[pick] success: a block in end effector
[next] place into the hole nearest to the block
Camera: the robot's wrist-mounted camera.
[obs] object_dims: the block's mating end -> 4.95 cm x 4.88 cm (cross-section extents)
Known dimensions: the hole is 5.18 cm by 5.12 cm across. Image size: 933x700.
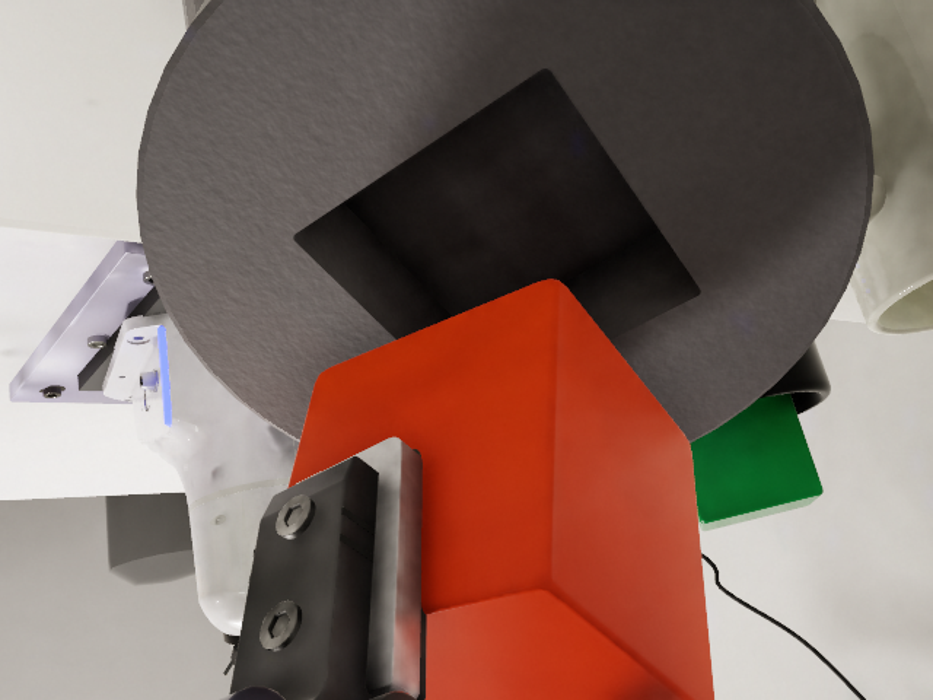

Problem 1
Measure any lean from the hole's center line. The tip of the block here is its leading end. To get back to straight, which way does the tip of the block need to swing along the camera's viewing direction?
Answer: Away from the camera
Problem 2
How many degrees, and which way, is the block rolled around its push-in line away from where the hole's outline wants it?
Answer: 2° clockwise.
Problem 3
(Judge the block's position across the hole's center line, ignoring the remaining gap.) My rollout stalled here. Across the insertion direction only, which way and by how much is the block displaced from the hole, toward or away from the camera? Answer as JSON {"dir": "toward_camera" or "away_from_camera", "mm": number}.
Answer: {"dir": "away_from_camera", "mm": 22}
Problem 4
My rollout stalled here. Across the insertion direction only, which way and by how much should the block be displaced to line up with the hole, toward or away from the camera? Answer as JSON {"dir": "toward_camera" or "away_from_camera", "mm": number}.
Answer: {"dir": "toward_camera", "mm": 22}
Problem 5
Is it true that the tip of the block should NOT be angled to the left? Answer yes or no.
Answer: no
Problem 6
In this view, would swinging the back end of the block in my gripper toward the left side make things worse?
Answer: Yes
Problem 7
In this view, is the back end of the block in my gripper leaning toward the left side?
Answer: Yes
